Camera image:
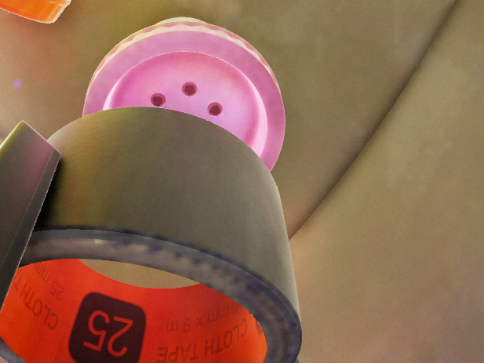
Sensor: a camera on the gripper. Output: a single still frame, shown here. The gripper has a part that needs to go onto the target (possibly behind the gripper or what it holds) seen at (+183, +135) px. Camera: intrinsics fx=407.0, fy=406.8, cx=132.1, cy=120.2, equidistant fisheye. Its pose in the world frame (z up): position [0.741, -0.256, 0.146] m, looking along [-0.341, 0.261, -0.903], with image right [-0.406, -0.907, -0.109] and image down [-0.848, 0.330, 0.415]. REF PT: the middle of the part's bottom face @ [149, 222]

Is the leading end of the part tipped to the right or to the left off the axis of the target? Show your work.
Leading end at [149, 222]
20 mm back along its center line: [129, 315]
If it were straight, that would be at [137, 310]
The difference has a component of 8.6 px to the left
At about 7.21 px/mm, that's 8.6 / 7.21 = 1.2 mm
Its rear end leans asin(1.2 / 20) = 3° that way, so its leading end points to the right
=> Right
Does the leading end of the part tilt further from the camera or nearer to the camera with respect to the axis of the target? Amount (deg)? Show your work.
Leading end at [149, 222]
20 mm back along its center line: [129, 315]
If it were straight, that would be at [137, 310]
The difference has a component of 5.7 px further from the camera
At about 4.3 px/mm, that's 5.7 / 4.3 = 1.3 mm
Its rear end leans asin(1.3 / 20) = 4° that way, so its leading end points nearer to the camera
=> 4° nearer
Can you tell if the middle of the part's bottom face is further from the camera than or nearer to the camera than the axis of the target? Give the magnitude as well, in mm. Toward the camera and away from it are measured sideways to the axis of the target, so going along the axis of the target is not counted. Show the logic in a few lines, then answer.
Leading end at [149, 222], target at [183, 135]
Gap along the axis ≈ 30.8 mm
Pushed straight on, it lands at [158, 141]
Its miss has a component of 7.5 px further from the camera
Scale that way ≈ 3.72 px/mm
Offset = 7.5 / 3.72 = 2.0 mm
=> 2.0 mm further
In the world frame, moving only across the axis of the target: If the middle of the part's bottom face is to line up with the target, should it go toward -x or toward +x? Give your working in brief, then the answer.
Move to the right ≈ 6.0 mm, along [-0.41, -0.91, 0.00]
Move further from the camera ≈ -2.0 mm, along [-0.91, 0.41, 0.00]
x: 6.0 × -0.41 + -2.0 × -0.91 = -0.6 mm
=> -x
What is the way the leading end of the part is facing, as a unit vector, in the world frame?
[0.04, -0.08, -1.00]
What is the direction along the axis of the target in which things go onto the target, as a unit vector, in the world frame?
[0.00, 0.00, -1.00]
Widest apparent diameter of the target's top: 205 px
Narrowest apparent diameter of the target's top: 185 px
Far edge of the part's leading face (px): [146, 299]
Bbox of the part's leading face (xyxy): [25, 105, 281, 300]
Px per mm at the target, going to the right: 4.2
